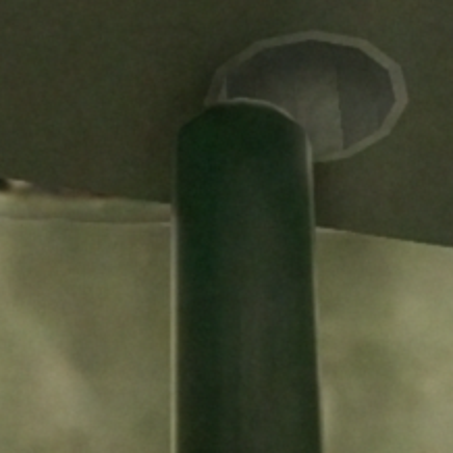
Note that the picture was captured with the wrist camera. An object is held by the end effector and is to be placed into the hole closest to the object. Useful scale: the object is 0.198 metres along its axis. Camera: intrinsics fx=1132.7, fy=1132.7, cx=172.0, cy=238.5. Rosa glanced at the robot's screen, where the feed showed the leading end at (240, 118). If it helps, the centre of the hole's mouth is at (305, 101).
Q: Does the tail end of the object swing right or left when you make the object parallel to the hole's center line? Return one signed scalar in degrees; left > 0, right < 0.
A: 0
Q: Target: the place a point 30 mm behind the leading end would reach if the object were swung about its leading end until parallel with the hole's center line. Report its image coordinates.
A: (245, 369)
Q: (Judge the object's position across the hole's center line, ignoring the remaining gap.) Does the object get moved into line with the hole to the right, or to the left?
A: right
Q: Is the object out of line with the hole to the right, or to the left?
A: left
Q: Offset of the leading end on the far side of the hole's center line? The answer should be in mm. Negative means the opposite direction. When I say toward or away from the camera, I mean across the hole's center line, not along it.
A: 0
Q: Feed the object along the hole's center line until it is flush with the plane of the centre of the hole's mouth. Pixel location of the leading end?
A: (239, 105)
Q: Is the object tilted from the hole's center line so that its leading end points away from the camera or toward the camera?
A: toward
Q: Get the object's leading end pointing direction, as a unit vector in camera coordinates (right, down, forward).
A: [0.02, -0.84, 0.54]
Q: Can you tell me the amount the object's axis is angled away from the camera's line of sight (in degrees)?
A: 51 degrees
